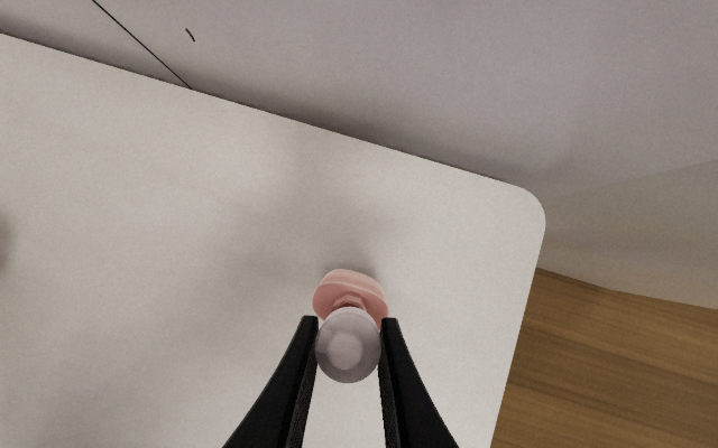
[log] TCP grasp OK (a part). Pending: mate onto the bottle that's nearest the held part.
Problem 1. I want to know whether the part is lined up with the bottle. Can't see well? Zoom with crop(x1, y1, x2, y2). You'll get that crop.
crop(300, 260, 430, 390)
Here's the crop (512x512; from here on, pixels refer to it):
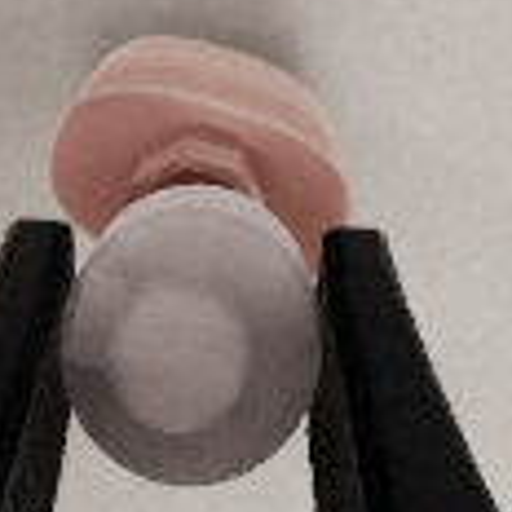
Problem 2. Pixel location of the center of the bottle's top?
(191, 233)
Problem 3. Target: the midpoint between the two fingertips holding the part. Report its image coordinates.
(194, 275)
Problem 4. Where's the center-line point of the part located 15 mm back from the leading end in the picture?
(189, 350)
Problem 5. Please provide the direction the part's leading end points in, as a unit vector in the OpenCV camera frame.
[0.01, 0.14, 0.99]
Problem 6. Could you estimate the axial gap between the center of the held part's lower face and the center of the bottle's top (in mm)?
23.1 mm
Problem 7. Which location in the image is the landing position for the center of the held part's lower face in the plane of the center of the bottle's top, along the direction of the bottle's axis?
(203, 237)
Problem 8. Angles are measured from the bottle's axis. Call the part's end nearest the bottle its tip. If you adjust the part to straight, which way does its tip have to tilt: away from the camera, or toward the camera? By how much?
Toward the camera, 3.9 degrees
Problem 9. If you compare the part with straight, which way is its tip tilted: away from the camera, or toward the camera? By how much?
Away from the camera, 3.9 degrees
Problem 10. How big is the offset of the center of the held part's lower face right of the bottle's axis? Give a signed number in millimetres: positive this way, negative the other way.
1.7
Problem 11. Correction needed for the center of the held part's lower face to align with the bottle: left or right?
left
